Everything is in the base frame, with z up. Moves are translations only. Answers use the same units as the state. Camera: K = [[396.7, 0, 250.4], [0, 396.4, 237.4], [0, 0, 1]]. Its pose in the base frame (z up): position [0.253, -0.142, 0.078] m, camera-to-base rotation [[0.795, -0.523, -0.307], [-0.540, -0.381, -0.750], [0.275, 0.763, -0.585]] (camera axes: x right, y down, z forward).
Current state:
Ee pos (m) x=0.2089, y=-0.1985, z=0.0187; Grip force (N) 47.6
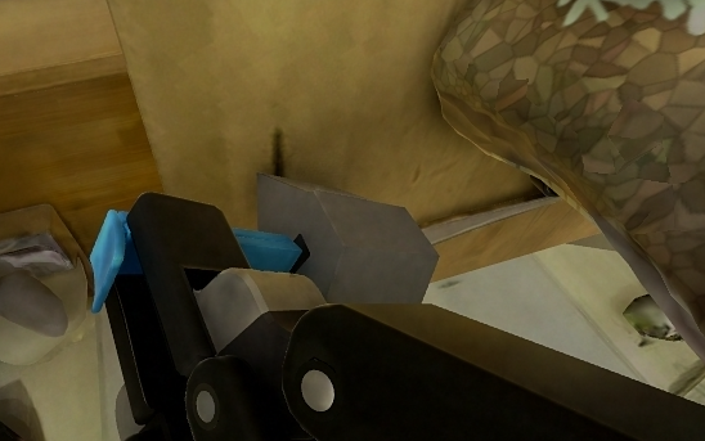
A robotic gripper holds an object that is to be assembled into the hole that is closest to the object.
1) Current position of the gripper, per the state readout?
x=0.2089, y=-0.1985, z=0.0187
